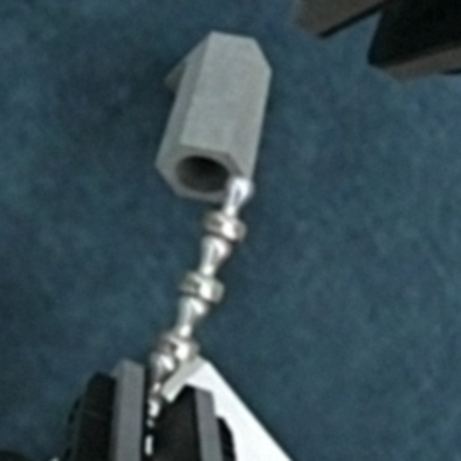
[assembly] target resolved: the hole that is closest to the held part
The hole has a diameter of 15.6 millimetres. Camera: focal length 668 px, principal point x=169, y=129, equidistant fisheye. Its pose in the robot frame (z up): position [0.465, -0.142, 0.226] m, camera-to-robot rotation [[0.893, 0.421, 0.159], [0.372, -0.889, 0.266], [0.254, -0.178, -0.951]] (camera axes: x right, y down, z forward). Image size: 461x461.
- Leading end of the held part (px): x=242, y=178
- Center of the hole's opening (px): x=202, y=174
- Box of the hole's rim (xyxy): [174, 155, 230, 193]
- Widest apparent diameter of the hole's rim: 58 px
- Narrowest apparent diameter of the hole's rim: 36 px
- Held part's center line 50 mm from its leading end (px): x=169, y=361
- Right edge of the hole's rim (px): x=231, y=181
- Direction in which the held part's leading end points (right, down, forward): [0.38, -0.89, 0.25]
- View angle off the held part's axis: 77°
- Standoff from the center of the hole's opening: 2.4 mm
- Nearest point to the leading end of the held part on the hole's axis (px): x=200, y=181
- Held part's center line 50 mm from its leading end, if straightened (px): x=204, y=356
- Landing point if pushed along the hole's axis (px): x=243, y=171
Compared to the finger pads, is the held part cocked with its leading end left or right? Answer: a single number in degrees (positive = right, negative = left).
0
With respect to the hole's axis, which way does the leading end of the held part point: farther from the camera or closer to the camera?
Closer
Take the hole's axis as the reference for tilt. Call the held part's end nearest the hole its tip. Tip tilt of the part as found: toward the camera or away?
As found, the tip is tilted 26° toward the camera.
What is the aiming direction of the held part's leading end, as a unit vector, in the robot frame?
[0.00, 1.00, 0.02]
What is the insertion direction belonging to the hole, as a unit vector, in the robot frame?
[0.00, 0.90, -0.44]
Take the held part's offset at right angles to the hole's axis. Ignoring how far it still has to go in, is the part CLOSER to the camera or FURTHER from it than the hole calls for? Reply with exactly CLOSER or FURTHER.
CLOSER
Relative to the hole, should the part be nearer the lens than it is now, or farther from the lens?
Farther
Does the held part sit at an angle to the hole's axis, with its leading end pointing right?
Yes
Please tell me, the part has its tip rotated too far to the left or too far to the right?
Too far to the right.
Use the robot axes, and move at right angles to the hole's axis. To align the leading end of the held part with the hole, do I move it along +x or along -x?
-x
